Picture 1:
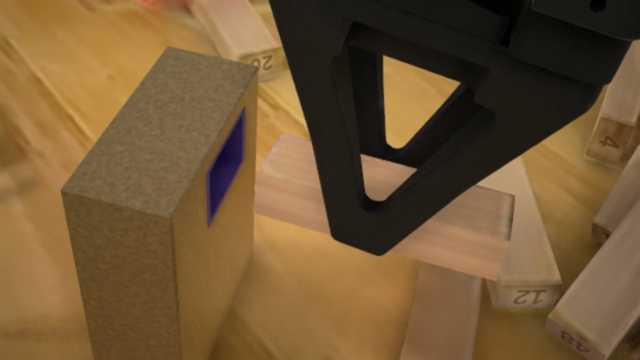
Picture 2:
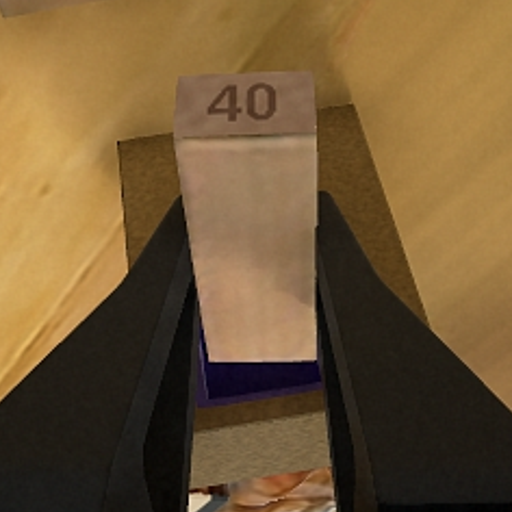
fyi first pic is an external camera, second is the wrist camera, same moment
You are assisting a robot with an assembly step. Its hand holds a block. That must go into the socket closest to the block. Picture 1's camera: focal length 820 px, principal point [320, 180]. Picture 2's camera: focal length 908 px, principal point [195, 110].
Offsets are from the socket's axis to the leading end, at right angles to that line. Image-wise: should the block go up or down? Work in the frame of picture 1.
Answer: Down
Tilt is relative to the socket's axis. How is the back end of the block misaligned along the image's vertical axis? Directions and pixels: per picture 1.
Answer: Tilted down
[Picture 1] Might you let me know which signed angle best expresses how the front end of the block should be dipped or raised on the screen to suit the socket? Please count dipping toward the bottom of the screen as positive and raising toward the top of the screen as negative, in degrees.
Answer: +2°
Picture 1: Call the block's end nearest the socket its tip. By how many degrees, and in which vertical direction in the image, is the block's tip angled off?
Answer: 2° up
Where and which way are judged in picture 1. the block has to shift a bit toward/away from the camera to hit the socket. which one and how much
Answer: away, 1.8 mm
